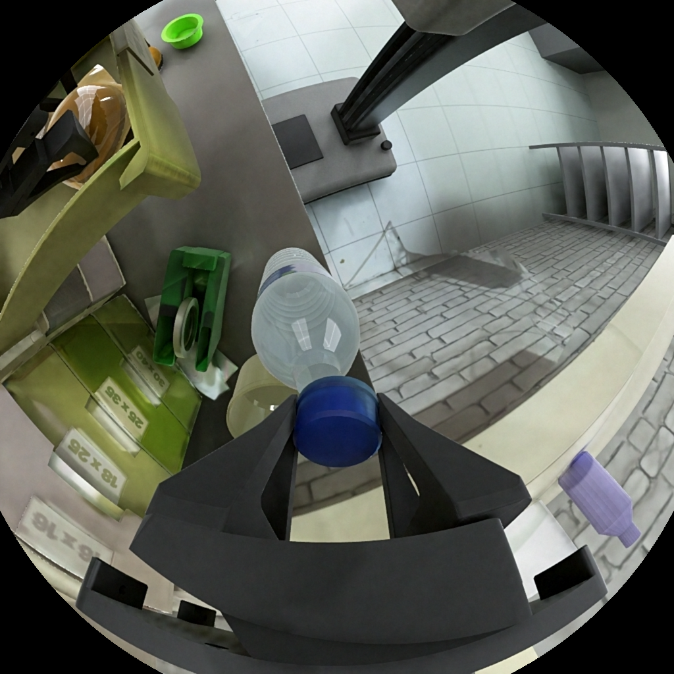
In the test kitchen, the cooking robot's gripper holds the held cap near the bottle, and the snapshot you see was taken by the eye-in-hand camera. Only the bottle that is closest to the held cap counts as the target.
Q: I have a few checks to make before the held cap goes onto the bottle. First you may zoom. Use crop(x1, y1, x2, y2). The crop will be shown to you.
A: crop(210, 270, 420, 480)
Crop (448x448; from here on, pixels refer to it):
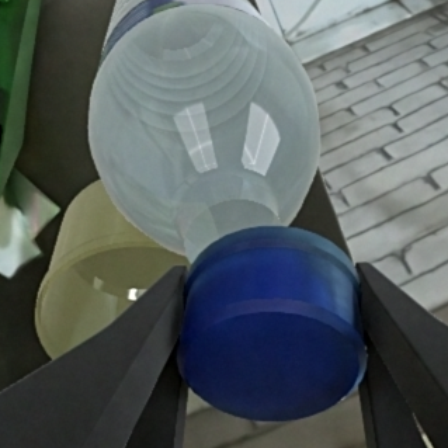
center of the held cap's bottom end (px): (272, 297)
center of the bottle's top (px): (234, 242)
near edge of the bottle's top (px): (222, 201)
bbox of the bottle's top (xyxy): [184, 199, 283, 281]
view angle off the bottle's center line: 36°
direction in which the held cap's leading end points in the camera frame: [0.01, -0.45, 0.89]
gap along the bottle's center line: 33.4 mm
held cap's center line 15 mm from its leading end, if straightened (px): (290, 349)
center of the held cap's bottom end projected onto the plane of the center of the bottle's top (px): (244, 210)
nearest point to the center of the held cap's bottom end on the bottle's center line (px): (260, 332)
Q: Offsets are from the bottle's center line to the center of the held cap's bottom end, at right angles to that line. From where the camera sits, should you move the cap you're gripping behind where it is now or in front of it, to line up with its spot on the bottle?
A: Behind
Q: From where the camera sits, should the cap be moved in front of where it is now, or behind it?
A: behind
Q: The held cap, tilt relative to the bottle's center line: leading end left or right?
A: right
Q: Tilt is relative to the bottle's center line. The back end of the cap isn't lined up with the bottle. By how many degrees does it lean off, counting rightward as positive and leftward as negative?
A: -13°
